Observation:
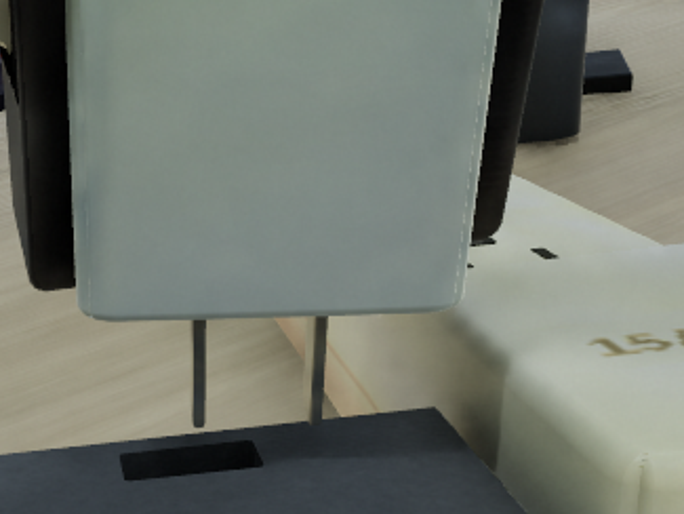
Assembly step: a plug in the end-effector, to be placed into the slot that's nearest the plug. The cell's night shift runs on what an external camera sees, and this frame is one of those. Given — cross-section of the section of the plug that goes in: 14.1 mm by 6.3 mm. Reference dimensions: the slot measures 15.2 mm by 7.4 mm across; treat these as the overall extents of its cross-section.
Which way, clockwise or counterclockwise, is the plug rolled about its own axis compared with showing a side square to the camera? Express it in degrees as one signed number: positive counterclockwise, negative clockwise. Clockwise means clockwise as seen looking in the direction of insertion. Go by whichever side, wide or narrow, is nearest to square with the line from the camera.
5
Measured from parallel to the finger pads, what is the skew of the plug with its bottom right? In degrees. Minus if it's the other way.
-1
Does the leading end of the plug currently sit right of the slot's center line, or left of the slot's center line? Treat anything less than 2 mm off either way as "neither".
Right
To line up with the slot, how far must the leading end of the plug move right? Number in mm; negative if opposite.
-7
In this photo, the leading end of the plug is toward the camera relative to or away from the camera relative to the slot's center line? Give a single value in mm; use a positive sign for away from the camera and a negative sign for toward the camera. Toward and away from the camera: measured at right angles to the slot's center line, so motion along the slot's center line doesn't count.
4
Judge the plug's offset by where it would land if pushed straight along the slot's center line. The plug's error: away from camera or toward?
Away from the camera.
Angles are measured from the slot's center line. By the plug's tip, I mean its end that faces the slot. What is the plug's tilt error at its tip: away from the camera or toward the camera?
The tip is off by 4° away from the camera.
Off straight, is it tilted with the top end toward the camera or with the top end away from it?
Top toward
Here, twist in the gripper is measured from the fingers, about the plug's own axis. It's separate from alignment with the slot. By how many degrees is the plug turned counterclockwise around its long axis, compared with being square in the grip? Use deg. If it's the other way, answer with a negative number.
-12
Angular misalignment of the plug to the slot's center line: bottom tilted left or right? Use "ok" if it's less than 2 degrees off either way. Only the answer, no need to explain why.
Left
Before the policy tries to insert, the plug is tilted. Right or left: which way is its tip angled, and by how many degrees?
Left, 3 degrees
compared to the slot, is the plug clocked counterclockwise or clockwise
clockwise
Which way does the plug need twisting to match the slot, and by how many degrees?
Counterclockwise, 6°
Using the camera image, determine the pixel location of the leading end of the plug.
(254, 416)
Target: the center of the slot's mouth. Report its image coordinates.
(189, 460)
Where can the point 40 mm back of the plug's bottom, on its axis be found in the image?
(261, 43)
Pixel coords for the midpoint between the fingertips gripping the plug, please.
(243, 241)
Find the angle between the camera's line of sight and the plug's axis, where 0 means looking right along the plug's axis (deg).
64 degrees
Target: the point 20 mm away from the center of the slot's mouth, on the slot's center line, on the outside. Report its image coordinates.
(177, 285)
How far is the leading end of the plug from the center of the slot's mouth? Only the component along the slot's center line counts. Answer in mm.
3 mm
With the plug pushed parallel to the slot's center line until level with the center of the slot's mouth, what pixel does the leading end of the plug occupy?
(255, 440)
